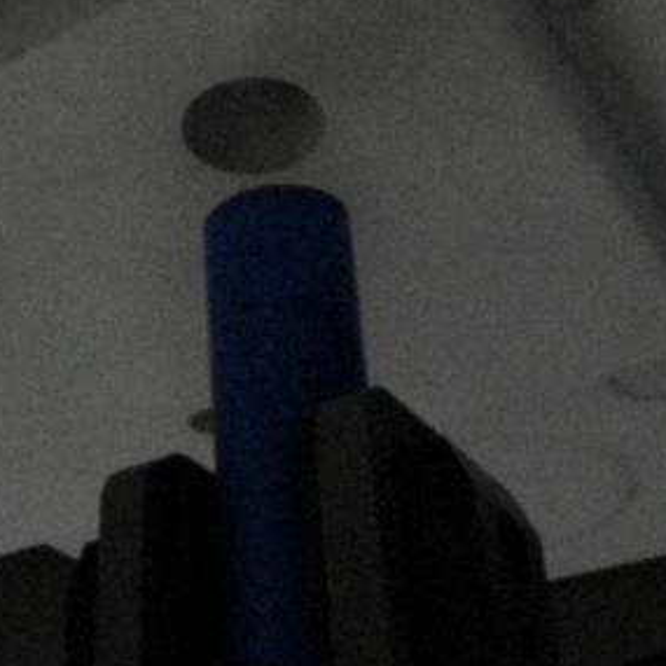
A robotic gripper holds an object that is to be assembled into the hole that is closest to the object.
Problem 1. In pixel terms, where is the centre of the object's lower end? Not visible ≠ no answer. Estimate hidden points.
(276, 222)

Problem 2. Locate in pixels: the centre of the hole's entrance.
(254, 129)

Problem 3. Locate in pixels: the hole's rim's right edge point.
(327, 125)

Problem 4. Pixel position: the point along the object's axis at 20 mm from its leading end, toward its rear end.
(288, 380)

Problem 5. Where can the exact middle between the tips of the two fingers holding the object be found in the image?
(291, 532)

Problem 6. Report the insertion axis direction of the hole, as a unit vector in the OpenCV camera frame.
[-0.01, -0.87, 0.50]

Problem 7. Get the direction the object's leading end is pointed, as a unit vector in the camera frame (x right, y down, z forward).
[-0.04, -0.87, 0.49]

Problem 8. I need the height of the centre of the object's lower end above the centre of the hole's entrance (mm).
16

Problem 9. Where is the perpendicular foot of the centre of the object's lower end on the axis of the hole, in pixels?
(257, 237)

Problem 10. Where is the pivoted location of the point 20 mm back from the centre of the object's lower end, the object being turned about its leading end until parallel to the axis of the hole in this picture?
(282, 380)

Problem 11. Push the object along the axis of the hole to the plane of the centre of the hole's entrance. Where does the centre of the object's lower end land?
(271, 112)

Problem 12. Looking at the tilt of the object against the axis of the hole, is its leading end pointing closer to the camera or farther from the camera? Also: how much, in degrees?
1° closer

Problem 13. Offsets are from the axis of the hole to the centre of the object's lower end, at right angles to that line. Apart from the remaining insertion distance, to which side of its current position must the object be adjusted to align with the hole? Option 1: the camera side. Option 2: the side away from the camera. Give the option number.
2
